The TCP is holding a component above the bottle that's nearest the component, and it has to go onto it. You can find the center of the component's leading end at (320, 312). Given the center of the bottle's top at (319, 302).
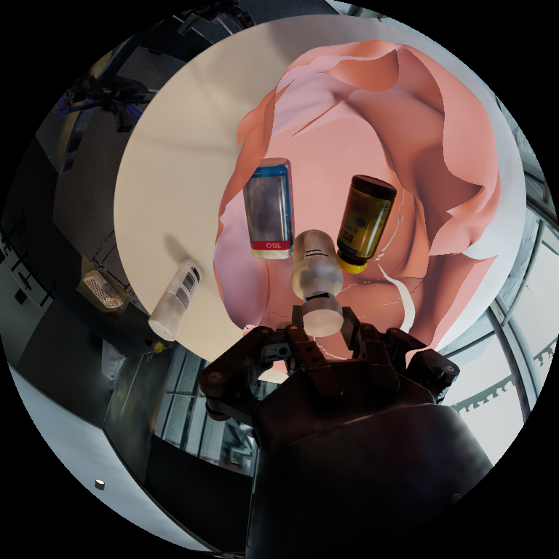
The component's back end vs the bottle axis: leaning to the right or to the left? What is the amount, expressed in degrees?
Left, 1 degree
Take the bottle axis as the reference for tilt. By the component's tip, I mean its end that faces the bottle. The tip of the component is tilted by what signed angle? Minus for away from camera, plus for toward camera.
-4°
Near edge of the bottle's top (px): (318, 291)
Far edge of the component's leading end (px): (321, 325)
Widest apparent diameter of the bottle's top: 32 px
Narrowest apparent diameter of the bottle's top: 21 px
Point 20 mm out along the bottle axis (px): (321, 319)
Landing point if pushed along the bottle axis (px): (319, 301)
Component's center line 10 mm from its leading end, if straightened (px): (321, 322)
